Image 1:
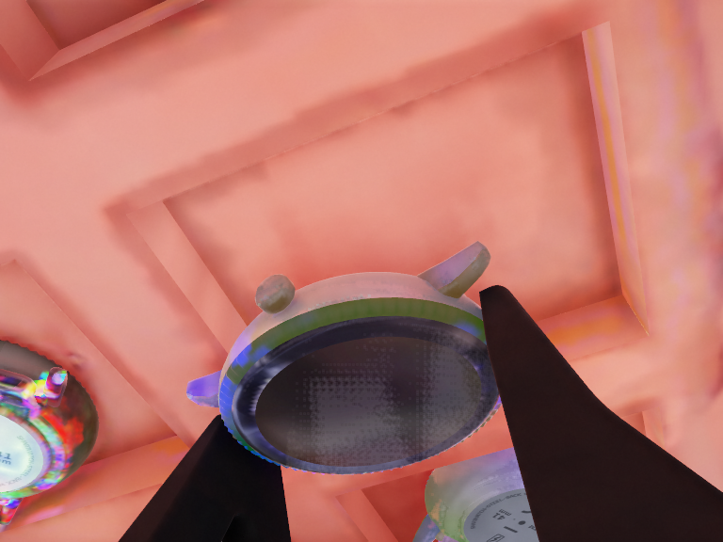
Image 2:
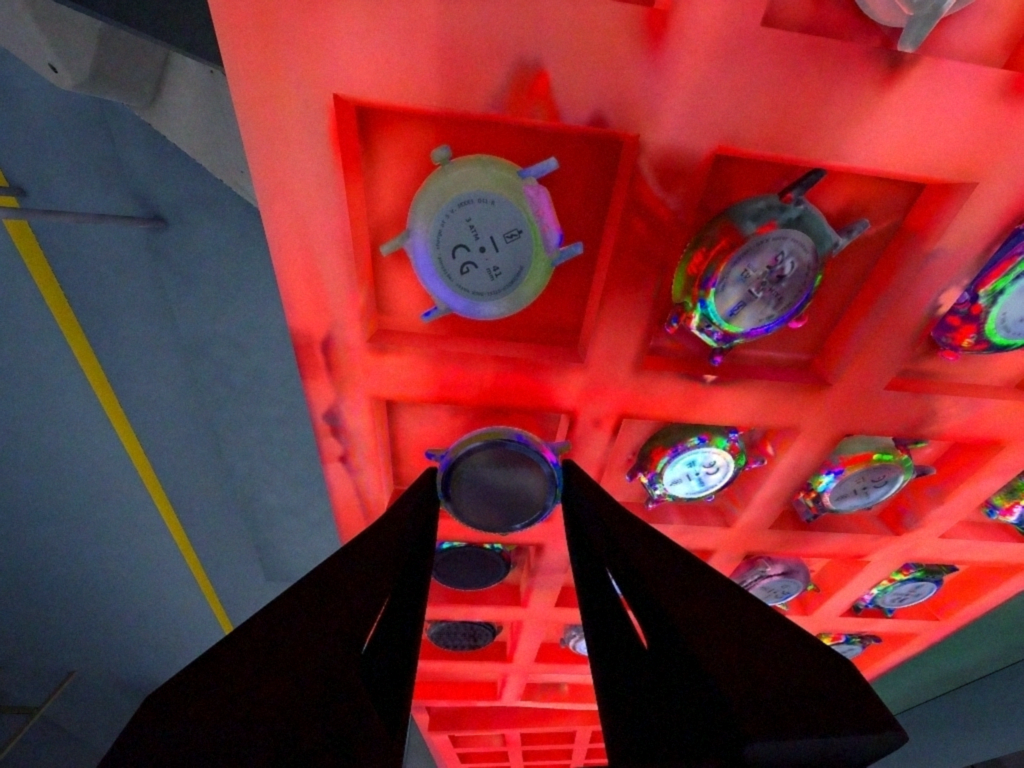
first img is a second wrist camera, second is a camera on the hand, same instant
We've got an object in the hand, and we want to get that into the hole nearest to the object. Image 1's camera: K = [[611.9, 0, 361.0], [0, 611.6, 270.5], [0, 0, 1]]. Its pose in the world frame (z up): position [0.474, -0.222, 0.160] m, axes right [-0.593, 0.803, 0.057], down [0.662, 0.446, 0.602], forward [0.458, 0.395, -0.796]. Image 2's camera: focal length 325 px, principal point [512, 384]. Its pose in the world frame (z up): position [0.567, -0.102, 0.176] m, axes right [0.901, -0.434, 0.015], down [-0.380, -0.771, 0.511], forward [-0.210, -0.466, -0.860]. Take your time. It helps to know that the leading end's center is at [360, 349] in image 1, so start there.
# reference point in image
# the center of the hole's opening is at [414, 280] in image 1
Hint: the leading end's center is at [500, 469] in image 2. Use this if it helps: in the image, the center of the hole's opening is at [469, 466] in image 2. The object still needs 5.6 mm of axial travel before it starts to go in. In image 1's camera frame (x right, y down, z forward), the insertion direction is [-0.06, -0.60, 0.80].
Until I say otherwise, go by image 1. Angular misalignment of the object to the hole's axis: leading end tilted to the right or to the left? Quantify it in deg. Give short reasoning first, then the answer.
Leading end at [360, 349]
10 mm back along its center line: [369, 403]
If it were straight, that would be at [364, 398]
The difference has a component of 3.2 px to the right
At about 6.9 px/mm, that's 3.2 / 6.9 = 0.5 mm
Its rear end leans asin(0.5 / 10) = 3° that way, so its leading end points to the left
Answer: Left, 3 degrees
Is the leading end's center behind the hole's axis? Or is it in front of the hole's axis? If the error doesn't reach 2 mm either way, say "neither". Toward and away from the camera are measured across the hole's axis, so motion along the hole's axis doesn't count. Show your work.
Image 1: leading end at [360, 349], hole at [414, 280]
Image 2: leading end at [500, 469], hole at [469, 466]
Let g be the gap along the axis, d the offset away from image 1's camera, and s the offset to the right in image 1
s ≈ -9.8 mm
In image 1 it looks 8.9 mm out along the axis: 0.63 g + 0.78 d + 0.06 s = 8.9
In image 2 it looks -0.1 mm out along the axis: 0.71 g - 0.69 d - 0.14 s = -0.1
Solving: g = 5.5 mm, d = 7.8 mm
Answer: Behind
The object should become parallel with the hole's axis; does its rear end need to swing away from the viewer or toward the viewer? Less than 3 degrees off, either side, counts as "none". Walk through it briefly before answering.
Leading end at [360, 349]
10 mm back along its center line: [369, 403]
If it were straight, that would be at [364, 398]
The difference has a component of 6.2 px away from the viewer
At about 4.62 px/mm, that's 6.2 / 4.62 = 1.3 mm
Its rear end leans asin(1.3 / 10) = 7° that way, so its leading end points toward the viewer
Answer: Toward
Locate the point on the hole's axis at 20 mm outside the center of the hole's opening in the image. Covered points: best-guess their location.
[434, 374]
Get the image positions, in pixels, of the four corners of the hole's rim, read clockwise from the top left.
[119, 213], [609, 17], [653, 334], [294, 443]
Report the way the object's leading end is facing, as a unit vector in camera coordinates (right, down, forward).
[-0.12, -0.69, 0.71]
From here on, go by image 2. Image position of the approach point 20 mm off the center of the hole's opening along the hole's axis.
[463, 510]
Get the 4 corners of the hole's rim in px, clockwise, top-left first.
[370, 397], [571, 413], [545, 518], [385, 509]
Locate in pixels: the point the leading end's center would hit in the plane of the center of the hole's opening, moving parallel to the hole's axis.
[500, 458]
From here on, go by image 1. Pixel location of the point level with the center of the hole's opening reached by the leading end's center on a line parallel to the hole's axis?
[358, 325]
